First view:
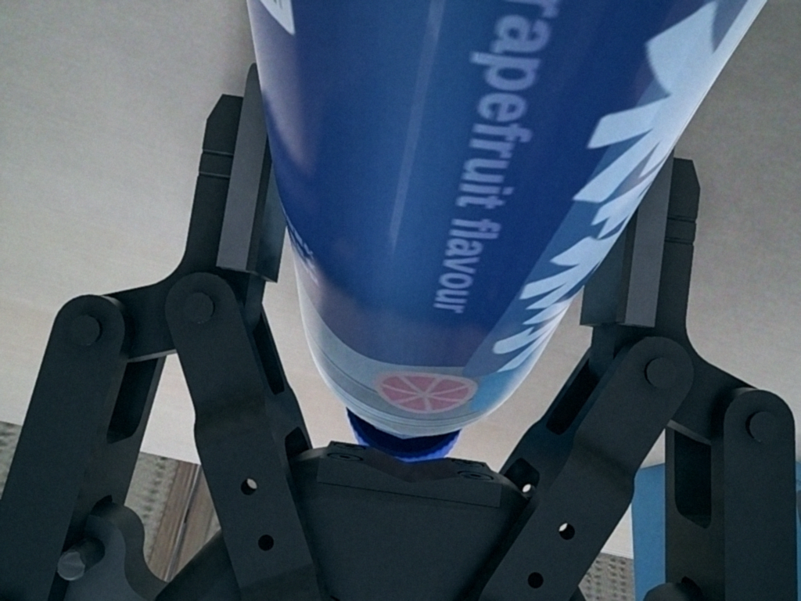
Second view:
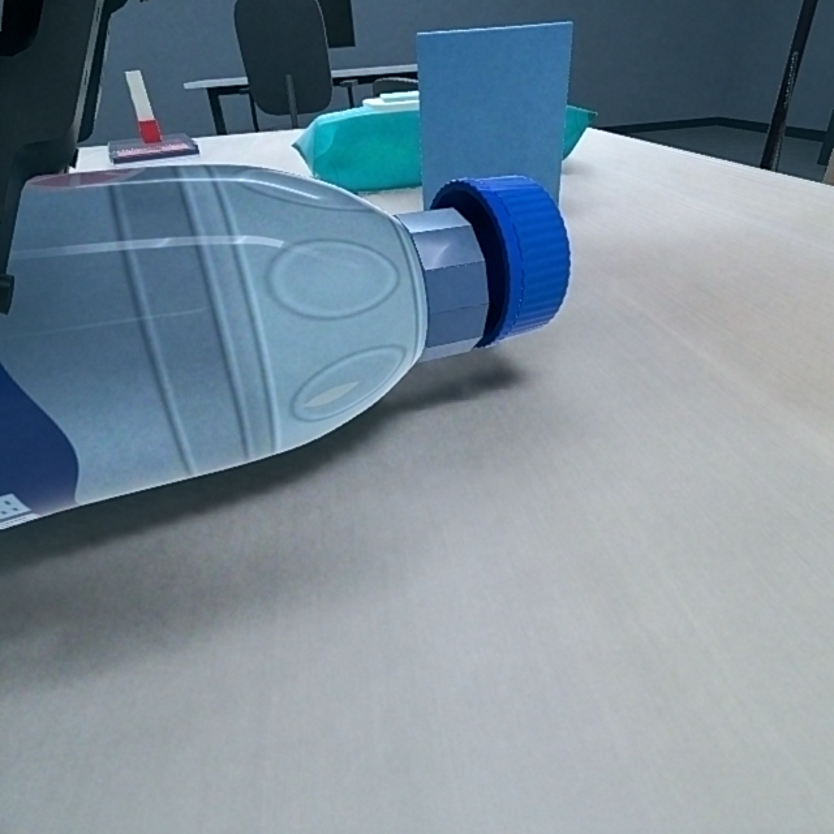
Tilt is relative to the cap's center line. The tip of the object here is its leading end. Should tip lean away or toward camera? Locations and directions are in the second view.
away
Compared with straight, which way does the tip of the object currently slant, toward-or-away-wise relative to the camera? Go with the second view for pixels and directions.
Toward the camera
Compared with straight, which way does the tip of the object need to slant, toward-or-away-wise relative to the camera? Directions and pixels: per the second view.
Away from the camera
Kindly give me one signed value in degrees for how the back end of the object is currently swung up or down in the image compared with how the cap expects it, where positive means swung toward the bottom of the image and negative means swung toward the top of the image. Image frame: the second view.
-2°
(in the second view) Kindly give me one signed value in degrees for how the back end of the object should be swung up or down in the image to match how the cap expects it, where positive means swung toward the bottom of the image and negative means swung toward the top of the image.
+2°
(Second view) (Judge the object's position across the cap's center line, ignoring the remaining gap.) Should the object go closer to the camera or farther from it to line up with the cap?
Closer
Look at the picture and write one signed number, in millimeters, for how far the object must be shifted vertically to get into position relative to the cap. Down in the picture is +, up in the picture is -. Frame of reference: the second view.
-3 mm
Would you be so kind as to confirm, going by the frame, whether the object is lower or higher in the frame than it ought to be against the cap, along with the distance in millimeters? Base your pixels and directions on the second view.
Lower, 3 mm
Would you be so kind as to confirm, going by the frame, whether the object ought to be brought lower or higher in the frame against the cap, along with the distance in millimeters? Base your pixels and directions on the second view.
Higher, 3 mm
